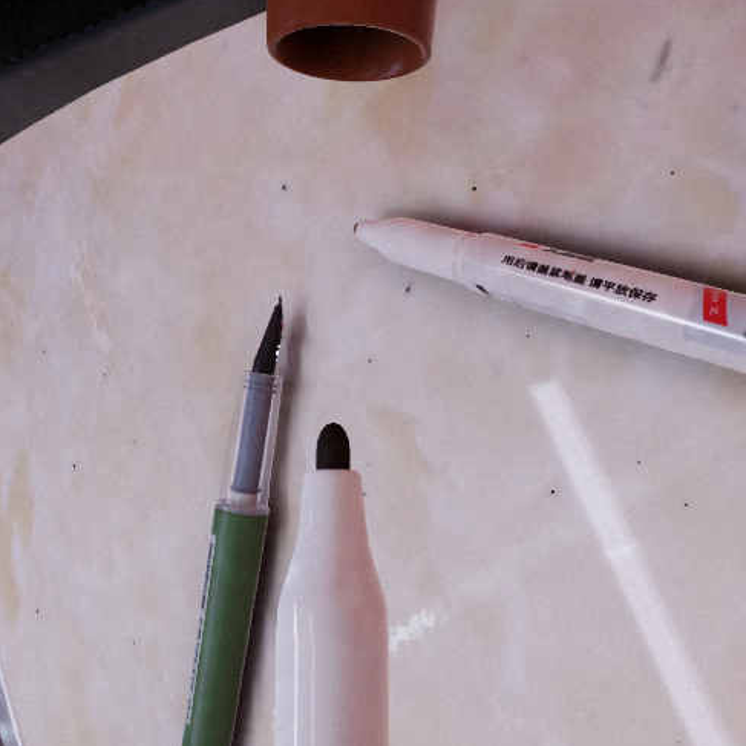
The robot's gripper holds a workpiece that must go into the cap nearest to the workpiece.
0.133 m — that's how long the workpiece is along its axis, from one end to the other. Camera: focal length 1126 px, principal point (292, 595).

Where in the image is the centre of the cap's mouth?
(348, 54)
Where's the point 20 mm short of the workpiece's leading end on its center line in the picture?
(332, 699)
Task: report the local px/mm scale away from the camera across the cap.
5.7
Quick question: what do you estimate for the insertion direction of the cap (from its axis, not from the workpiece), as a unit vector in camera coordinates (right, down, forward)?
[0.06, -0.99, -0.11]
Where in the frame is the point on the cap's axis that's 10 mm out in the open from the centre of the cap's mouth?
(339, 213)
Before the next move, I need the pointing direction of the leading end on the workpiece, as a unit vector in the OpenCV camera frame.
[0.00, -1.00, -0.08]
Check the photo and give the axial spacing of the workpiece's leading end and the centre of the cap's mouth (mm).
23.3 mm
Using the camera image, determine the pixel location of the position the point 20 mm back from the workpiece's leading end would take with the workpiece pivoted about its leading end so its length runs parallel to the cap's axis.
(316, 697)
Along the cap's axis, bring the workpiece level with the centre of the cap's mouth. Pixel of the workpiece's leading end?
(353, 82)
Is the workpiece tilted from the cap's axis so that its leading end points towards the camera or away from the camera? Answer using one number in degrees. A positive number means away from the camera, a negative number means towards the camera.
1.8
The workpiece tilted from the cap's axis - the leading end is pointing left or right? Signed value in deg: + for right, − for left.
-3.3
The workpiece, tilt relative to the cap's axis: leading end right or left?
left
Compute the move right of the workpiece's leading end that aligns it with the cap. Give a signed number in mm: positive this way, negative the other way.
-0.4
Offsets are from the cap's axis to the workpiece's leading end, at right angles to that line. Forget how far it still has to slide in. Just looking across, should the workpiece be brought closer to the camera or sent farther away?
closer
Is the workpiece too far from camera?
Yes
